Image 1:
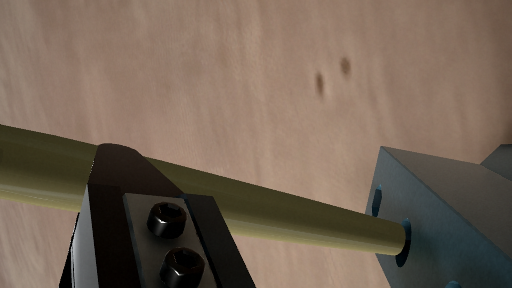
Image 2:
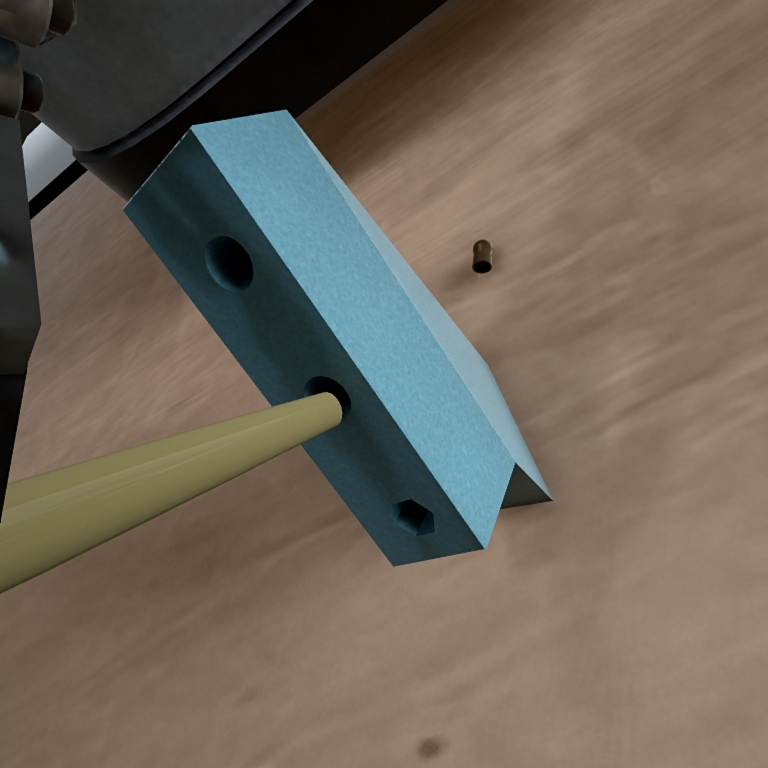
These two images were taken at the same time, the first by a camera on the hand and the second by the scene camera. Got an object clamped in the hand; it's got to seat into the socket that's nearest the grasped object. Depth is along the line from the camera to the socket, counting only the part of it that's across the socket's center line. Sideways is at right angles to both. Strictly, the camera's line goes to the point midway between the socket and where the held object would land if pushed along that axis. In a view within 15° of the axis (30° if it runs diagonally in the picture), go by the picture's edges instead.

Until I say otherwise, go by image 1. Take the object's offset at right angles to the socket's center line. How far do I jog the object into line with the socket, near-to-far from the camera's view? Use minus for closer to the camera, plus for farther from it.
-2 mm

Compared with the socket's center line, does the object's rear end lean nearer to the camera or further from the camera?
Nearer
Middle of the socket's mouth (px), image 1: (403, 242)
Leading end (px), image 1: (395, 239)
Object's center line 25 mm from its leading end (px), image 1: (311, 222)
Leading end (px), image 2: (328, 409)
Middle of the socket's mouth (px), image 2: (327, 399)
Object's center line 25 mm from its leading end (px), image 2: (242, 443)
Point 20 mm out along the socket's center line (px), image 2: (282, 448)
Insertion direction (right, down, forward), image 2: [0.39, -0.49, 0.78]
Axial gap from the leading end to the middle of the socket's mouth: 0.2 cm
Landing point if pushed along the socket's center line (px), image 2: (332, 406)
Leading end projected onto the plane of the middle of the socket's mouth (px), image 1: (401, 240)
